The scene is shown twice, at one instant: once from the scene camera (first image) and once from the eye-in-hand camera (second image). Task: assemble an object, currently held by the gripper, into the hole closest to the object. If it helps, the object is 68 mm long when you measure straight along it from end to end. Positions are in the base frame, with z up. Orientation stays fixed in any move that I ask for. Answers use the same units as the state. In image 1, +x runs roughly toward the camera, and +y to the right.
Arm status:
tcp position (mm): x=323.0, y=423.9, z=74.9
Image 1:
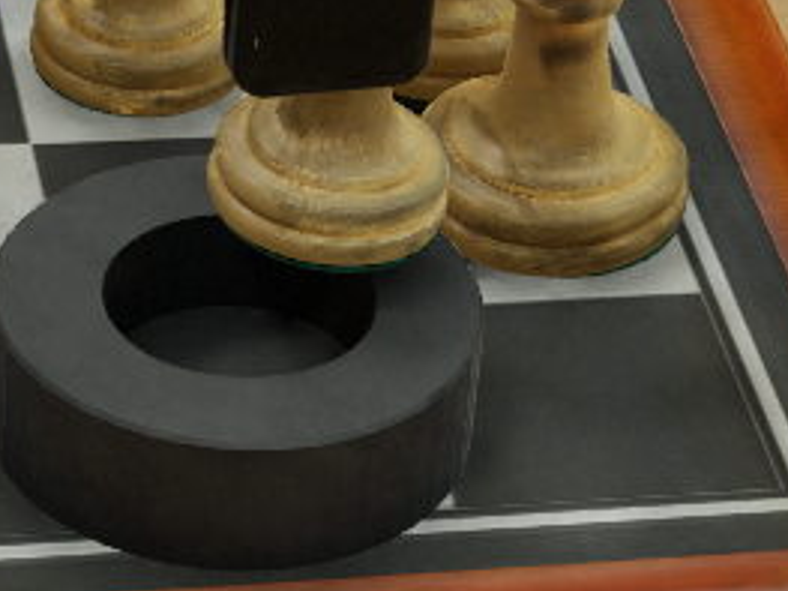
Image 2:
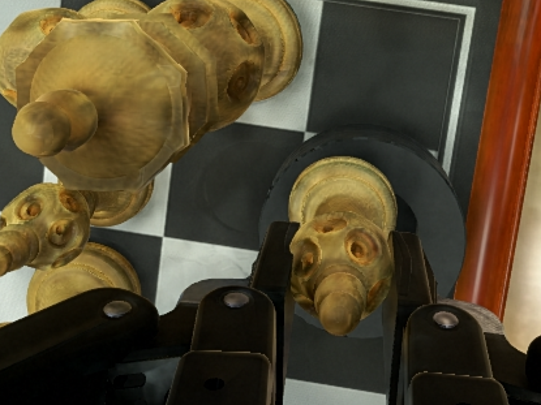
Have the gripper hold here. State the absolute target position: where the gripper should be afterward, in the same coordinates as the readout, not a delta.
x=323.0, y=423.9, z=74.9
